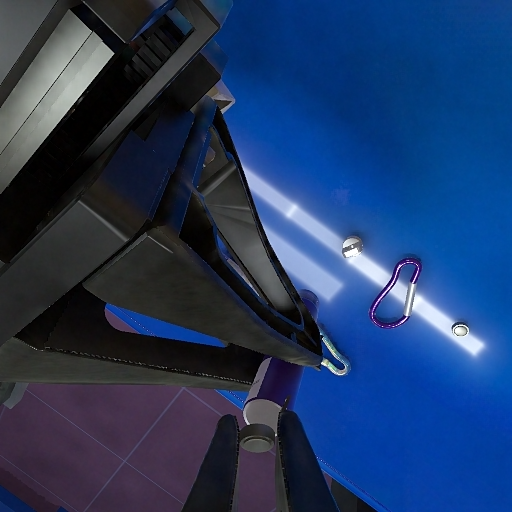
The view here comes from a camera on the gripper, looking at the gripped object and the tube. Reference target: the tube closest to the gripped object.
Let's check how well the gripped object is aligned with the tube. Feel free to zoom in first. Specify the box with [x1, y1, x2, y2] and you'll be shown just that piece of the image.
[220, 380, 320, 480]
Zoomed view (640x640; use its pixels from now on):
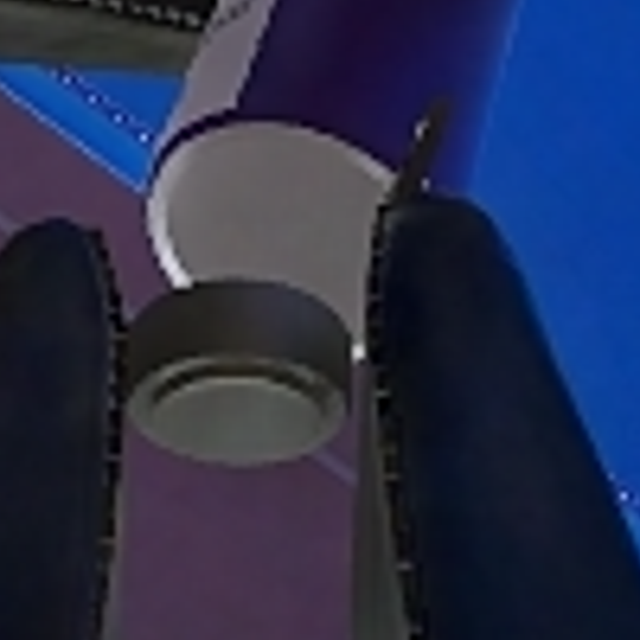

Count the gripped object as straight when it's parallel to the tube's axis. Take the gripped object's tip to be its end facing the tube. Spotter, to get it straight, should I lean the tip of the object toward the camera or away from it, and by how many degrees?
Away from the camera, 10°

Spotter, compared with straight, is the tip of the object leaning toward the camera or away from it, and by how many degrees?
Toward the camera, 10°

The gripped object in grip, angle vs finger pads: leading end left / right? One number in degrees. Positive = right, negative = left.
0

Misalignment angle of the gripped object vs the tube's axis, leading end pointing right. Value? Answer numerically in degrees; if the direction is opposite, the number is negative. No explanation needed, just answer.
-18

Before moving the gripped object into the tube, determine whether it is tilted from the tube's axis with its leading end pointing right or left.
Left

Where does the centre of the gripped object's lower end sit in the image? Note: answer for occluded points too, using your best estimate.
(238, 334)

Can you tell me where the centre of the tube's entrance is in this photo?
(294, 242)

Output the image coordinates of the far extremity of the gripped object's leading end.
(213, 390)

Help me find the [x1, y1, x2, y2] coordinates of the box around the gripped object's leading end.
[125, 274, 351, 392]

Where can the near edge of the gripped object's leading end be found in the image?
(265, 275)

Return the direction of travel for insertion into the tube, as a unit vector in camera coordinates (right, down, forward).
[0.28, -0.39, 0.88]

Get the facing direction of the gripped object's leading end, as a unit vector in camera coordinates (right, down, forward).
[0.02, -0.61, 0.79]
